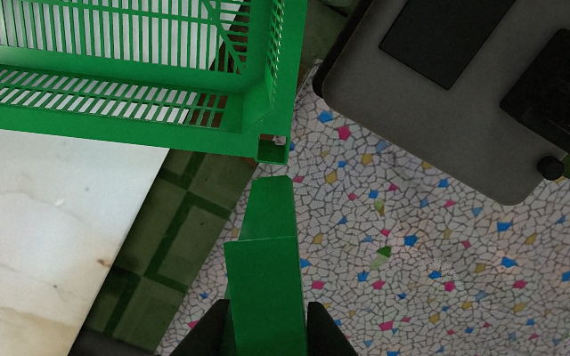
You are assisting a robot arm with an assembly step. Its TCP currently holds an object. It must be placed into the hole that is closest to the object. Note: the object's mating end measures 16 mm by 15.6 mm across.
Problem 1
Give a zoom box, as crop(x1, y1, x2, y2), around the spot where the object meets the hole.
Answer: crop(190, 110, 360, 280)
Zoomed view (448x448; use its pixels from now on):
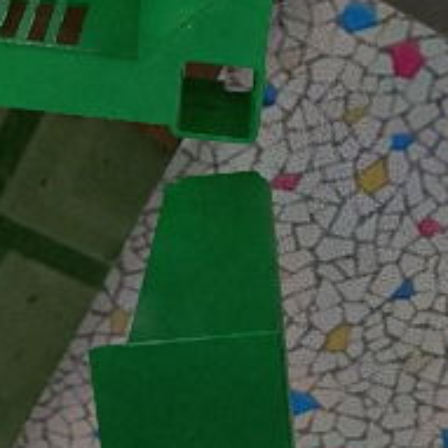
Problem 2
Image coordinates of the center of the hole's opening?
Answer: (217, 100)
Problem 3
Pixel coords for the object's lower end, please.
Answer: (224, 212)
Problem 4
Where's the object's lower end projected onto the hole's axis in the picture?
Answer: (212, 160)
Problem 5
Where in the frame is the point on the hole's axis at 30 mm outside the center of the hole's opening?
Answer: (212, 162)
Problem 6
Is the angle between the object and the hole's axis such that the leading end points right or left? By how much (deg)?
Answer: 0°
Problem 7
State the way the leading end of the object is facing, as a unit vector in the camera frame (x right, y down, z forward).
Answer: [-0.01, -0.24, 0.97]
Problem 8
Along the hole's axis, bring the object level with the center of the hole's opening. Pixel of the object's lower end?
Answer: (228, 148)
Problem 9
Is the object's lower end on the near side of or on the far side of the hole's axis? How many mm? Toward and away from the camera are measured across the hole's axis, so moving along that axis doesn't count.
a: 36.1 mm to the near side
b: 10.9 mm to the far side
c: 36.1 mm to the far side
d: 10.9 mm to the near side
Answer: b
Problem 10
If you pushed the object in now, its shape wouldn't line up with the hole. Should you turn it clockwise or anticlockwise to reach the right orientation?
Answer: Turn it clockwise.
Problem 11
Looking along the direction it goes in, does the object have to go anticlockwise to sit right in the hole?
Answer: No
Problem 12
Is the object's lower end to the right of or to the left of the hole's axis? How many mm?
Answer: right, 3.0 mm
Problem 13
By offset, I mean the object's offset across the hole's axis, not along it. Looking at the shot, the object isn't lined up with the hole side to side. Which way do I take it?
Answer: Left
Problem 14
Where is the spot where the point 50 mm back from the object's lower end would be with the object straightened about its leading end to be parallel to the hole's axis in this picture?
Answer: (215, 361)
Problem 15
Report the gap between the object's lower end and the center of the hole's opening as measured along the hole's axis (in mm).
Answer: 29.2 mm
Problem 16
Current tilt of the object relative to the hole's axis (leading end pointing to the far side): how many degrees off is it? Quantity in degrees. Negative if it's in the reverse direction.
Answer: +13
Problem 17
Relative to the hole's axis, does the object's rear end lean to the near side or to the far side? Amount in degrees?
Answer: near side, 13°
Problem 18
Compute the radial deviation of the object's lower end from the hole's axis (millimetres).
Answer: 11.3 mm
